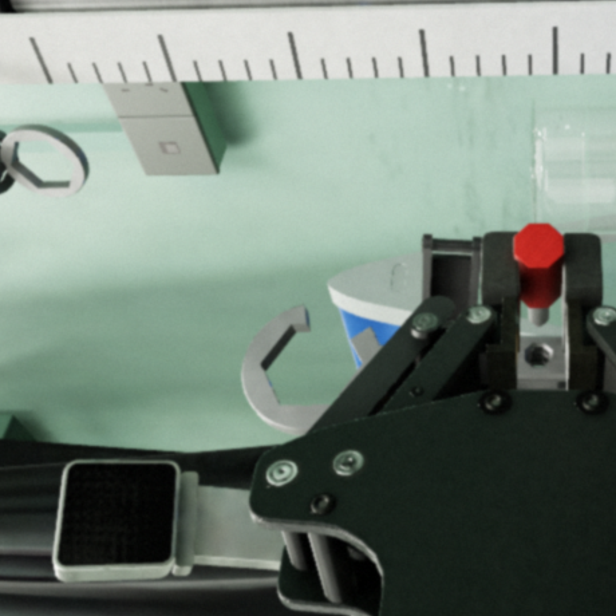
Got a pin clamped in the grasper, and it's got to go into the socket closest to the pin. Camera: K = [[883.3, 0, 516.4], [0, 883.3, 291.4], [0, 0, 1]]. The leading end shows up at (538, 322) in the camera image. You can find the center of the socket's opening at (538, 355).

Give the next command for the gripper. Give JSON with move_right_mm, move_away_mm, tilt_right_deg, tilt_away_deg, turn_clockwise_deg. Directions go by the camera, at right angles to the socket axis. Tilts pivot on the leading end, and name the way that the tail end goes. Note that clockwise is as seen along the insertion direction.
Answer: {"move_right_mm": 0.1, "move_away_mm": -4.9, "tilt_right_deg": 0, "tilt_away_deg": 6, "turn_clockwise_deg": 0}
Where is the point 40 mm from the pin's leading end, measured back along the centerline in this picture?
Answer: (538, 252)
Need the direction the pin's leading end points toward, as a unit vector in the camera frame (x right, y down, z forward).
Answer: [0.02, 0.39, 0.92]
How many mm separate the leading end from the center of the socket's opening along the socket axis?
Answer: 9 mm
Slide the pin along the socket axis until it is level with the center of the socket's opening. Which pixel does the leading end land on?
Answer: (538, 337)
